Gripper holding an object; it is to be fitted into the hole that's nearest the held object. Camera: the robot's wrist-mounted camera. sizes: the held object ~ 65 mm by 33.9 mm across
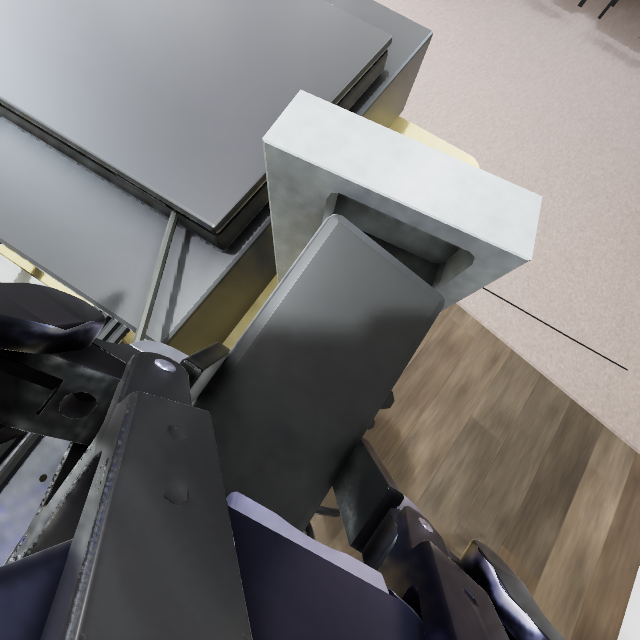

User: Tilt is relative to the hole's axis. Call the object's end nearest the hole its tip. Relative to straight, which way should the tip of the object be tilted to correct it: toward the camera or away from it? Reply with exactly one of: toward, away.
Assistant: away
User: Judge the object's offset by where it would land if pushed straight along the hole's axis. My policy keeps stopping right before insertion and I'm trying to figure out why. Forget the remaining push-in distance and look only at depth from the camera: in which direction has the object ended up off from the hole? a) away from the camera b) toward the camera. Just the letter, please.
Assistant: a
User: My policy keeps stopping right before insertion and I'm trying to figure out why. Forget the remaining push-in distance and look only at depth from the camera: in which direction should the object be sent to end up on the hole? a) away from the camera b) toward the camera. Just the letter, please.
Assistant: b
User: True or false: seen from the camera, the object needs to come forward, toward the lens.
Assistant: True
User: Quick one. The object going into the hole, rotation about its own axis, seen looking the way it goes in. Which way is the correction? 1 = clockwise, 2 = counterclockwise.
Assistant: 2
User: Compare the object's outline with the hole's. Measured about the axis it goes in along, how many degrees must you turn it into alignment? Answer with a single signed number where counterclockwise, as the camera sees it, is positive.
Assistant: +11 degrees
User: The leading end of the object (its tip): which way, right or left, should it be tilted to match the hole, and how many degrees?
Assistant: Left, 11°
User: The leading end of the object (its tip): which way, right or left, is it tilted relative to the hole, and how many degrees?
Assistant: Right, 11°
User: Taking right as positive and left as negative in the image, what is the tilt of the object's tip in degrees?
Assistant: 11°
